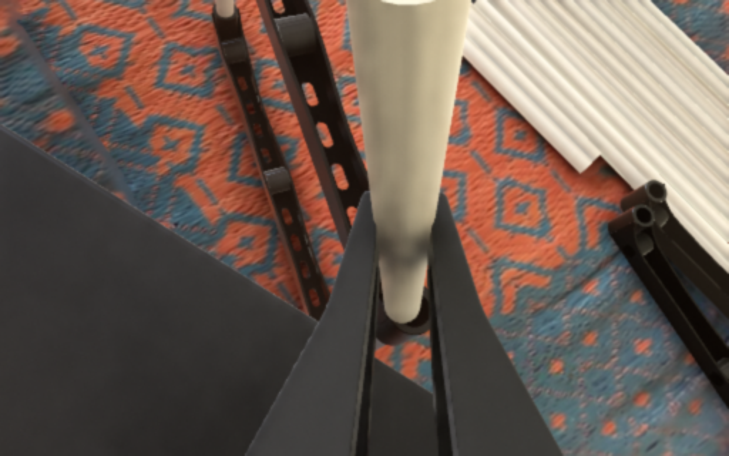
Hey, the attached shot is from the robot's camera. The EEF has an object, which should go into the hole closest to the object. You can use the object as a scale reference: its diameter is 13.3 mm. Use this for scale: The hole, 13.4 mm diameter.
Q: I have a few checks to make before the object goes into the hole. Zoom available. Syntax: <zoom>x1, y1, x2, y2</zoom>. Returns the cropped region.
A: <zoom>340, 230, 490, 380</zoom>
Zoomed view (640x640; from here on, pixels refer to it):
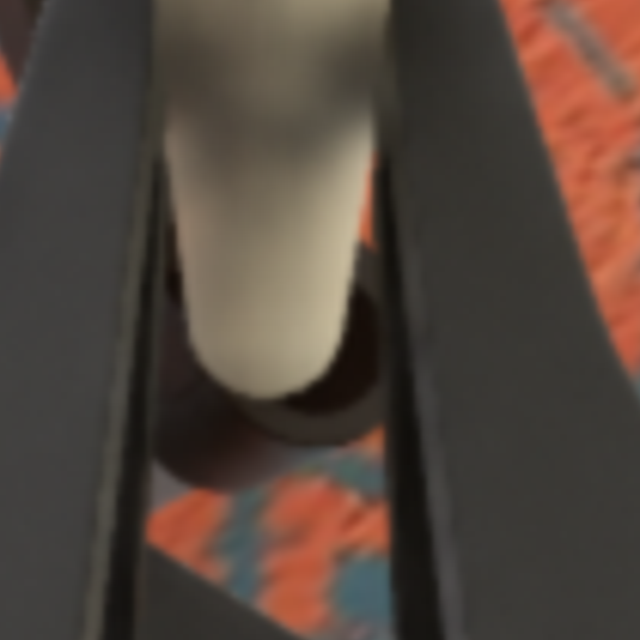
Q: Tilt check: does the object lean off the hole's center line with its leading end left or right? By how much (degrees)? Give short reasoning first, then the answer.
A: Leading end at (265, 321)
50 mm back along its center line: (268, 181)
If it were straight, that would be at (435, 184)
The difference has a component of 162.4 px left
At about 14.0 px/mm, that's 162.4 / 14.0 = 11.6 mm
Its tail end leans asin(11.6 / 50) = 13° that way, so its leading end points right
Answer: 13 deg right
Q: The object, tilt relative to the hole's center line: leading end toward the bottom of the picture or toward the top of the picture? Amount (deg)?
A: 0 deg
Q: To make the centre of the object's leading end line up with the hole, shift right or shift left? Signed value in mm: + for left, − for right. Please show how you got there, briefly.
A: Leading end at (265, 321), hole at (313, 340)
Gap along the axis ≈ 5.0 mm
Pushed straight in, it lands at (252, 332)
Its miss has a component of 61.1 px left
Scale that way ≈ 10.88 px/mm
Offset = 61.1 / 10.88 = 5.6 mm
Answer: -5.6
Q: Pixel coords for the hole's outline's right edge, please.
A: (387, 343)
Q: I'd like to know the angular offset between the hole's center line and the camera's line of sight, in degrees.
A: 18
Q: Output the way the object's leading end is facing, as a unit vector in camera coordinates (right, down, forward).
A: [0.06, 0.32, 0.95]
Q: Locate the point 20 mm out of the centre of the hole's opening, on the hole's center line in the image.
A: (375, 295)
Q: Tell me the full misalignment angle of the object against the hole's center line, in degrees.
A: 13
